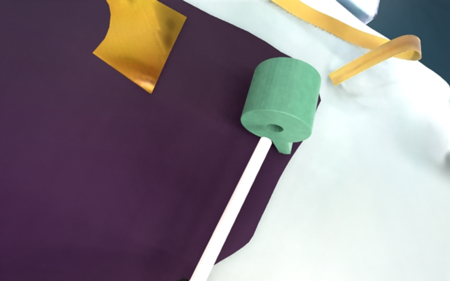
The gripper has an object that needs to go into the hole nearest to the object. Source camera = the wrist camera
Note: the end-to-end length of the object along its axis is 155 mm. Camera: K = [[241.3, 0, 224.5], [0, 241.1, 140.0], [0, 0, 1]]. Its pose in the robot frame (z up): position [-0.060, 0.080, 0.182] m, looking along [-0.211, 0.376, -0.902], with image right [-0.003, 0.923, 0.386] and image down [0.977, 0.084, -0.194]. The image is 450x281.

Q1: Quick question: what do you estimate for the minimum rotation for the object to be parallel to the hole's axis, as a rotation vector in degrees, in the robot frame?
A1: [-1, -4, 10]
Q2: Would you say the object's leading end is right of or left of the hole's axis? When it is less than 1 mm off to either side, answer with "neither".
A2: Left
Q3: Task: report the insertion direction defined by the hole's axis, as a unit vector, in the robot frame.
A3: [-0.95, 0.30, 0.00]
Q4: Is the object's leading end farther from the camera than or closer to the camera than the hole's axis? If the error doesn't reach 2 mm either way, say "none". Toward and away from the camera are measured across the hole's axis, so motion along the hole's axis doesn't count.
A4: none
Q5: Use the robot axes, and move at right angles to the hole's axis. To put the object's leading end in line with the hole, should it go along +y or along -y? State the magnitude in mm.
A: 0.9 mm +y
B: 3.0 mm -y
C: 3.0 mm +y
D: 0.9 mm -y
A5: C
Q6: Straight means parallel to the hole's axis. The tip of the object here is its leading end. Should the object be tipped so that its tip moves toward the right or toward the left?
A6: Its tip should move toward the left.
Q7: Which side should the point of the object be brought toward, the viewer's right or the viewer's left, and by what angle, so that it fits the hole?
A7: The viewer's left, 11°
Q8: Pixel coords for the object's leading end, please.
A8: (266, 139)
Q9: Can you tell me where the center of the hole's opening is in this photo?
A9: (274, 128)
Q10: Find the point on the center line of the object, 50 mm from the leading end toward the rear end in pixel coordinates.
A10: (234, 205)
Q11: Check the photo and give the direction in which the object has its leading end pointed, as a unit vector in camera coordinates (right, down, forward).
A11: [0.46, -0.84, 0.29]
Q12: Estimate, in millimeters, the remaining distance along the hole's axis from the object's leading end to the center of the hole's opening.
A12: 10.0 mm
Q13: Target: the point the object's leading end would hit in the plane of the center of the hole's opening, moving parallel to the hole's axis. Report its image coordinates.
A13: (269, 126)
